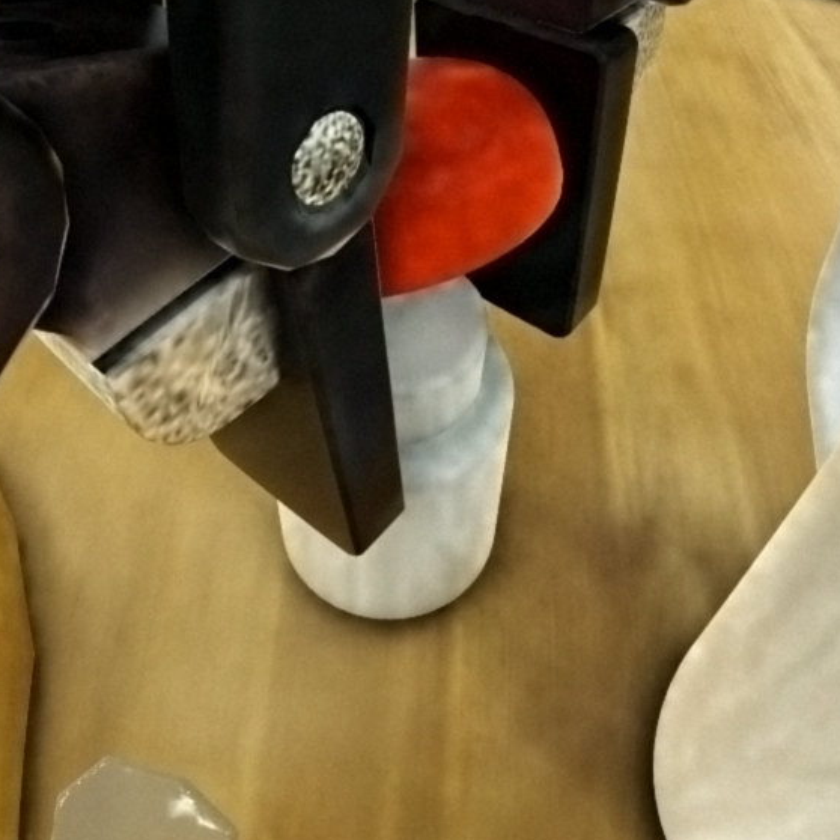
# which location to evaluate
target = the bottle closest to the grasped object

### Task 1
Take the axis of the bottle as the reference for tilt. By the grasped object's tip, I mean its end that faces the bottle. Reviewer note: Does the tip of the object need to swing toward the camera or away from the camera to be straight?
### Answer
The tip needs to swing 12.4° away from the camera.
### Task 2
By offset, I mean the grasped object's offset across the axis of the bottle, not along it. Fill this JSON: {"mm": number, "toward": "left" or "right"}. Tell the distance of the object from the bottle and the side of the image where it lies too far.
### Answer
{"mm": 0.9, "toward": "right"}
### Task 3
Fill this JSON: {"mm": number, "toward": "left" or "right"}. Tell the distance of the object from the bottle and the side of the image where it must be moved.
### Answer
{"mm": 0.9, "toward": "left"}
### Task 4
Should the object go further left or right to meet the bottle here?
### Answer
left
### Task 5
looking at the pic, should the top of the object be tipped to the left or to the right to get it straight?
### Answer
right
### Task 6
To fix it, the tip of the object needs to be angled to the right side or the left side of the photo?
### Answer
It needs to be angled to the left side.
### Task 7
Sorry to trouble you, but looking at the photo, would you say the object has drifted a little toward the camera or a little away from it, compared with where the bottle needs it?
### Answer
toward
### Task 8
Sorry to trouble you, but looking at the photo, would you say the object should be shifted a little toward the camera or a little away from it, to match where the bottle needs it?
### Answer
away
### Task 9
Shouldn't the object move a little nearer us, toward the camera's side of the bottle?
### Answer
No
